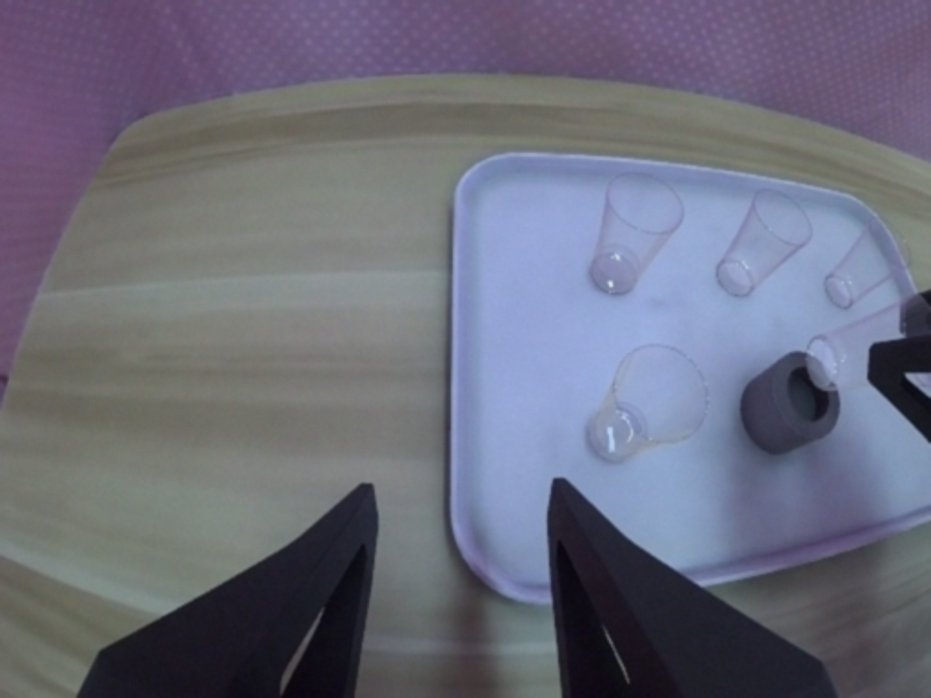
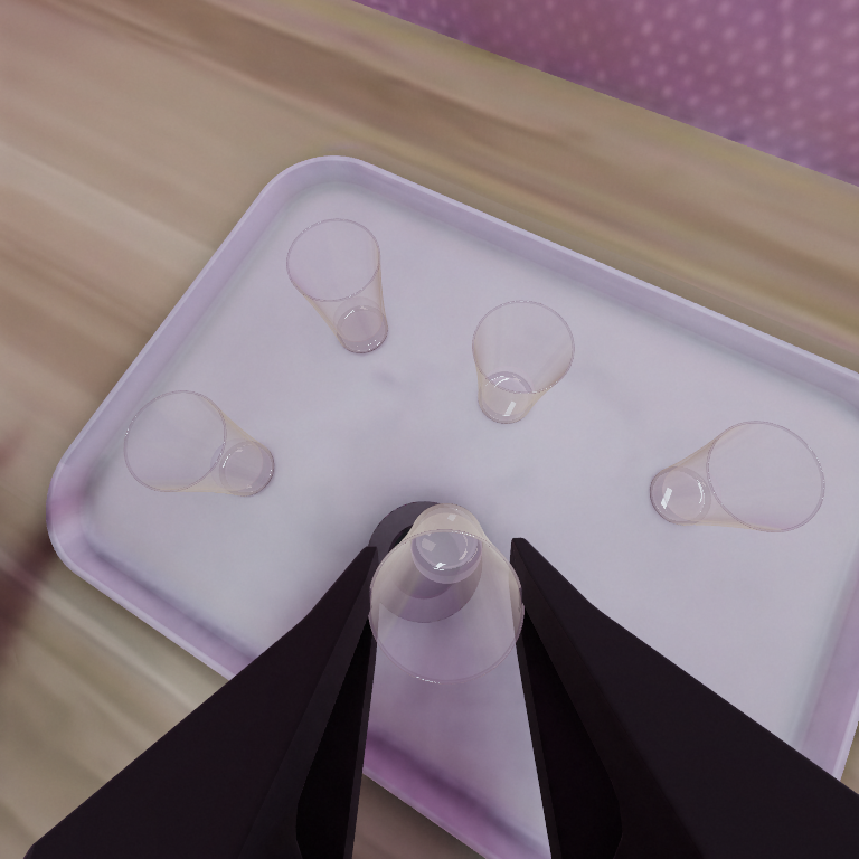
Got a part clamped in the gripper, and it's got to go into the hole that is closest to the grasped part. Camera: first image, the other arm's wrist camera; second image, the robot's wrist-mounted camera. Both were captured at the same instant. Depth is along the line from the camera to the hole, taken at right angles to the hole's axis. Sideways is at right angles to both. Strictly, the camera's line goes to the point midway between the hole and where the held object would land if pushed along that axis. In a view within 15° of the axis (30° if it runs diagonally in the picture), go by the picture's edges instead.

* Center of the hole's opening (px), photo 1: (808, 393)
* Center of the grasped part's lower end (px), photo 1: (821, 363)
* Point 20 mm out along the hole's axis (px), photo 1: (836, 376)
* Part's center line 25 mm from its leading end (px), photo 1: (864, 353)
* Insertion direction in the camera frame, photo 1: [0.01, 0.41, 0.91]
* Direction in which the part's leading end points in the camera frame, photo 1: [-0.13, 0.17, 0.98]
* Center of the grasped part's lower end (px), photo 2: (446, 538)
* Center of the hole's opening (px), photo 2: (423, 560)
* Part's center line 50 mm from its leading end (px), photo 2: (444, 598)
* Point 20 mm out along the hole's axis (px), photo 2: (419, 561)
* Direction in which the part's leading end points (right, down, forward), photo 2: [0.05, -0.03, 1.00]
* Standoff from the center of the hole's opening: 9.2 mm
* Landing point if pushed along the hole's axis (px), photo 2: (447, 538)
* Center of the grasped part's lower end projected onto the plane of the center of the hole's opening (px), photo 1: (809, 371)

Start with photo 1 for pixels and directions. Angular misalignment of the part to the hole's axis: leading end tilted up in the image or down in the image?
Up

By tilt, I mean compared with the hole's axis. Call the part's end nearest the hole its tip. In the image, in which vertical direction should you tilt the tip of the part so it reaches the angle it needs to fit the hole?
Down

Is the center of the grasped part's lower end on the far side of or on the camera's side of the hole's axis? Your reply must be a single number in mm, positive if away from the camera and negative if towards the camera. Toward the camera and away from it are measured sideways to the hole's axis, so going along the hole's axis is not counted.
+7.0
